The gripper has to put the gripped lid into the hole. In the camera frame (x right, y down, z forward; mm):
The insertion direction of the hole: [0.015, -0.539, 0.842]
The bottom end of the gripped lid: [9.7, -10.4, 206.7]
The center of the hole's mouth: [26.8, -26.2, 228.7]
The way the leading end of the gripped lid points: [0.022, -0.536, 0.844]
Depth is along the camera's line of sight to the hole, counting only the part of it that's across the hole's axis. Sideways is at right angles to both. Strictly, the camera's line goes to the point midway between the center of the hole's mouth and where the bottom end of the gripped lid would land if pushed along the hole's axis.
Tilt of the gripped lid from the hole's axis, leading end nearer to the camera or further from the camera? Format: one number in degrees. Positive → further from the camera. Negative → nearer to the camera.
0
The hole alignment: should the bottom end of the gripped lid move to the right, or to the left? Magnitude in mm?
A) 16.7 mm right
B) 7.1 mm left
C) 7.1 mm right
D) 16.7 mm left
A
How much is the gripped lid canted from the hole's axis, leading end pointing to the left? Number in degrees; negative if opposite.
0
